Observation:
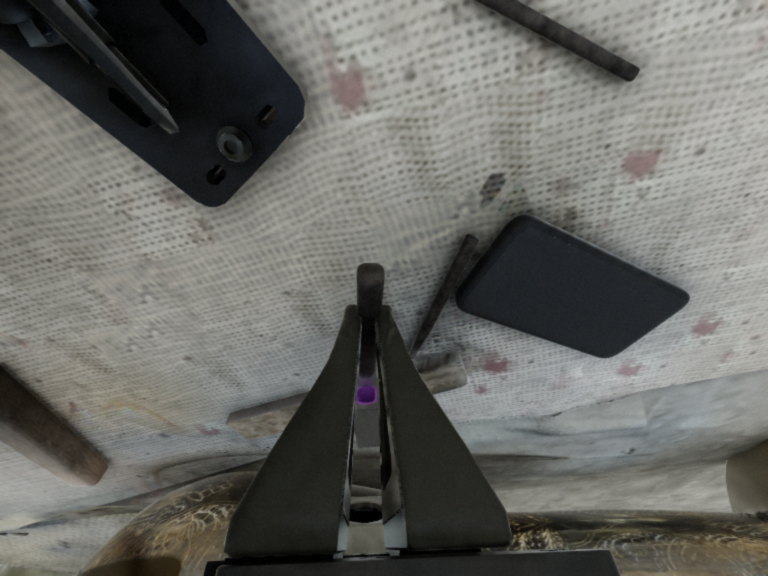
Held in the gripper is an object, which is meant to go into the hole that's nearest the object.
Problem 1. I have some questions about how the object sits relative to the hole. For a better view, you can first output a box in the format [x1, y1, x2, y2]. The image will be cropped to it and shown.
[310, 320, 410, 420]
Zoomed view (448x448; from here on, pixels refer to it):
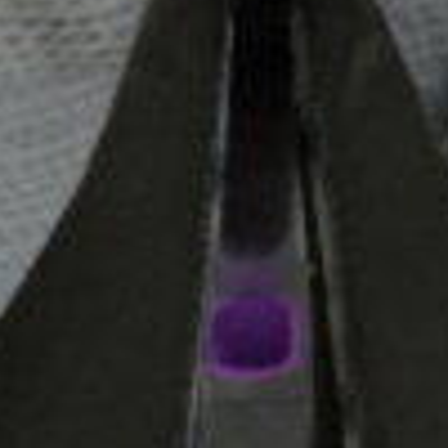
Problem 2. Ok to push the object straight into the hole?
Not yet. Swing the object's rear end 4° left and 13° away from the camera, pivoting on its leading end. Move the object 2.8 mm toward the camera. Then slide it straight in.
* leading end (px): [248, 292]
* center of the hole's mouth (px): [252, 334]
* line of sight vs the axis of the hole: 32°
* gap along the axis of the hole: 4.8 mm
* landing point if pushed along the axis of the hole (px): [251, 314]
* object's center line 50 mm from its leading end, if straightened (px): [209, 6]
